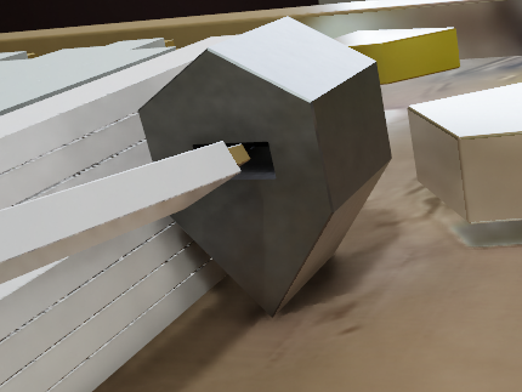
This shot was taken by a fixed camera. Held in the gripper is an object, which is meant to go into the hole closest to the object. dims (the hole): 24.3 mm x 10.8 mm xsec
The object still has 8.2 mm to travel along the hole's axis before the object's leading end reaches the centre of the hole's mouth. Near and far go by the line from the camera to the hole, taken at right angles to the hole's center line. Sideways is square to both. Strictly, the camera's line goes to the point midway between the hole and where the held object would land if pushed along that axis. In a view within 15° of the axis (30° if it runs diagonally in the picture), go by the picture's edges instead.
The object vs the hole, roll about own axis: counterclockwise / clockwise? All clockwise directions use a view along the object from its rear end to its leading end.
counterclockwise

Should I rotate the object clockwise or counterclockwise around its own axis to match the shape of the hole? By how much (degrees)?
clockwise, 27 degrees

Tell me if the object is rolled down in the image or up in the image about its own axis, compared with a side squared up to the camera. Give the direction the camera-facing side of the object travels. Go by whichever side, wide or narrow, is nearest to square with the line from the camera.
up

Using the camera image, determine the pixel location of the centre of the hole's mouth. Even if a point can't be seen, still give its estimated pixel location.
(234, 161)

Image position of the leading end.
(217, 170)

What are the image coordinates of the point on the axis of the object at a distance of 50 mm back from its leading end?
(83, 219)

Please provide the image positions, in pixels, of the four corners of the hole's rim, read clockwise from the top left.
(192, 144), (268, 141), (276, 178), (201, 180)

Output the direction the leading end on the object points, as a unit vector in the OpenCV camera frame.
[0.33, -0.29, 0.90]

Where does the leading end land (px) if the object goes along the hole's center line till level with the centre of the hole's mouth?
(233, 160)
